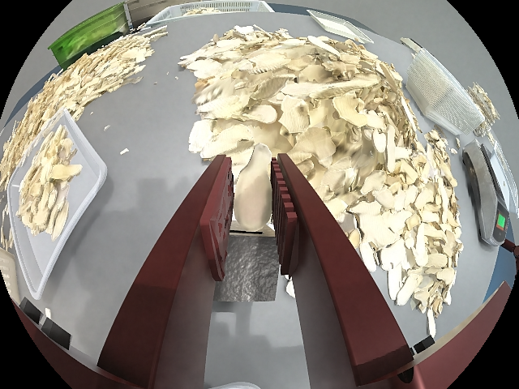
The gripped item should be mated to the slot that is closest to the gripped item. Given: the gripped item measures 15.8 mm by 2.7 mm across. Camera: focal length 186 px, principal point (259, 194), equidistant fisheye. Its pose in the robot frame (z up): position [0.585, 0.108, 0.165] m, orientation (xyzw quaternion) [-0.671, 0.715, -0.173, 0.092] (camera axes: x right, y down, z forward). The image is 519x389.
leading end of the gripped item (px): (251, 230)
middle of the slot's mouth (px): (243, 231)
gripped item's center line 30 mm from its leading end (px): (259, 156)
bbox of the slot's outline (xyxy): [221, 229, 264, 234]
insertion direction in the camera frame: [-0.08, 1.00, 0.00]
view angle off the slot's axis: 78°
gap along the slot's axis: 2.2 mm
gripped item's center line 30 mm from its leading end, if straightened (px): (257, 157)
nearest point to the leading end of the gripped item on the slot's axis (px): (243, 227)
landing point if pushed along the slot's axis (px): (251, 235)

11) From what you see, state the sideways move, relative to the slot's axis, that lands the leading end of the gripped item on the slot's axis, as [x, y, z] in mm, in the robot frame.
[2.7, 3.1, -5.4]

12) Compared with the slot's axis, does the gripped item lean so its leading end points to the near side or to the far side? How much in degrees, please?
far side, 14°

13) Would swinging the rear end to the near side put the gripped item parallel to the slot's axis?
no

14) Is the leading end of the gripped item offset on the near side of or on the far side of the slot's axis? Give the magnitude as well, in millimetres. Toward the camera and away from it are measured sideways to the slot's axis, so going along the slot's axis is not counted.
near side, 5.8 mm

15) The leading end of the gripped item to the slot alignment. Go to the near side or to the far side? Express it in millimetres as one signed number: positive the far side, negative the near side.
5.8

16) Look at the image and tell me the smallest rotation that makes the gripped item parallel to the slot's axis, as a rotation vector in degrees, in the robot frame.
[2, 14, 1]

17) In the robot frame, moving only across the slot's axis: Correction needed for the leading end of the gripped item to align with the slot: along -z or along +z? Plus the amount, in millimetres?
Can't tell exactly from this view: somewhere between 13.0 mm -z and 3.0 mm -z. A closer look or another angle would help.

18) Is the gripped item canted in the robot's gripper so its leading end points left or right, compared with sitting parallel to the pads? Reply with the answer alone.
left
